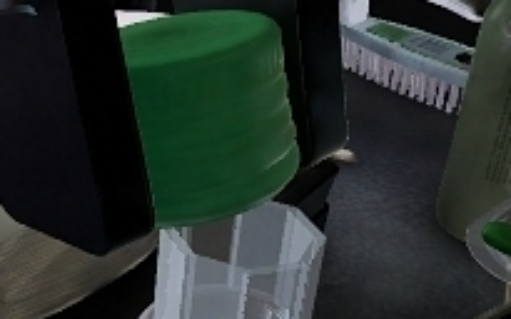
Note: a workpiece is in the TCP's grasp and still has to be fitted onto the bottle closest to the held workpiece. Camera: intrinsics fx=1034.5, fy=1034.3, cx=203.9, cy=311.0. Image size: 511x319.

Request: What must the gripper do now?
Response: Swing the workpiece's back end 15° right and 6° towards the camera, pivoting on its lower end. Shift the workpiece 7 mm right and 2 mm away from the camera. Then push it straight on.
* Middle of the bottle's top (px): [243, 231]
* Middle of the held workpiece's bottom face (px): [193, 188]
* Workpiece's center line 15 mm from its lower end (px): [171, 63]
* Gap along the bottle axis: 6 mm
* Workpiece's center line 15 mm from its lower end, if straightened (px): [205, 66]
